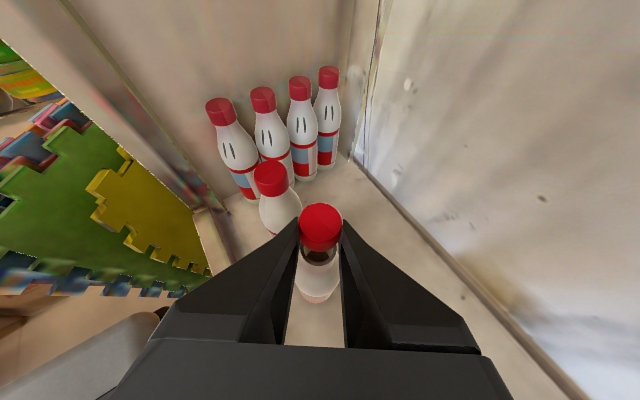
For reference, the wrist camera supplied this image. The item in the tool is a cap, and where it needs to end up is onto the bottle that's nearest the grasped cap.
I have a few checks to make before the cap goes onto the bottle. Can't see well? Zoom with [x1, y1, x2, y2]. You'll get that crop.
[260, 170, 380, 290]
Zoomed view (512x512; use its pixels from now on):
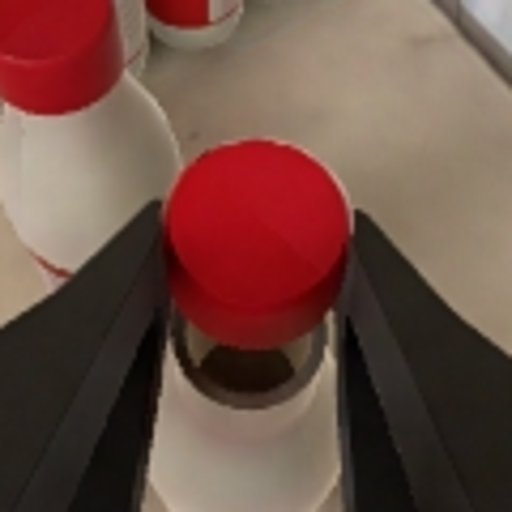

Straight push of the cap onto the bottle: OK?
No. Move the cap 9.4 mm closer to the camera. Then guide it straight on.

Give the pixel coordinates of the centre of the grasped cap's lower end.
x=255, y=260

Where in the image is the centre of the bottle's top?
x=249, y=329

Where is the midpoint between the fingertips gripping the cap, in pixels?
x=255, y=237

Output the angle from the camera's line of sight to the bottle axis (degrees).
18

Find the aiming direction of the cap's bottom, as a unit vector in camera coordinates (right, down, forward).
[-0.03, 0.51, 0.86]

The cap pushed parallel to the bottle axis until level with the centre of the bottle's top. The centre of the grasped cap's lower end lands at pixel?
x=254, y=264

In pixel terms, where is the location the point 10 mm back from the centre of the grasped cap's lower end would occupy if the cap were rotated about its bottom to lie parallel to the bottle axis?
x=257, y=230
